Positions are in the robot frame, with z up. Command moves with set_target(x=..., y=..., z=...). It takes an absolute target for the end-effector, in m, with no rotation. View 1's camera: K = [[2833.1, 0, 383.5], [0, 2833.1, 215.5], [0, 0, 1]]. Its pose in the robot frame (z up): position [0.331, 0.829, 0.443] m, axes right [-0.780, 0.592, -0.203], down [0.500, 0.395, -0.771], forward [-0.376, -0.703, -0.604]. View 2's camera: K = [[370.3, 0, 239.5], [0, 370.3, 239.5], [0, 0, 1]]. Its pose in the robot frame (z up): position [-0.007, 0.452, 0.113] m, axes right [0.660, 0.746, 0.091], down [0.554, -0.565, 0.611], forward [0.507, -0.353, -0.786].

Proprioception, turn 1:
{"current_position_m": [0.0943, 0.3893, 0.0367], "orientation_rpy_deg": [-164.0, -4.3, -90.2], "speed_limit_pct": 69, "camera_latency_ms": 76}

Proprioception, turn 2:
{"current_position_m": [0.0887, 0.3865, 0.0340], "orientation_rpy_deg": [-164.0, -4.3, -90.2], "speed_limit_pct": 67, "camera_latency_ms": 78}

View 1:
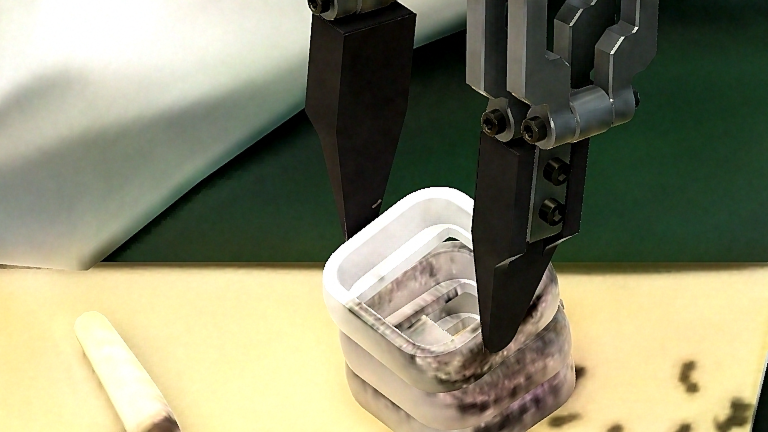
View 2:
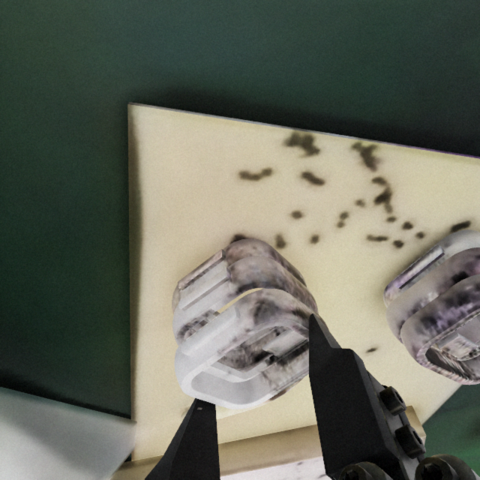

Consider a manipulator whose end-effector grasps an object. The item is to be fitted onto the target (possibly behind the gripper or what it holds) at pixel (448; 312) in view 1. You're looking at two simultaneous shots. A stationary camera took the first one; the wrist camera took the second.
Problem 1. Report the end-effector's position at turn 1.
[0.0943, 0.3893, 0.0367]

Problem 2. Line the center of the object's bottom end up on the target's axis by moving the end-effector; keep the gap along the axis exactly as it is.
set_target(x=0.0880, y=0.3859, z=0.0340)
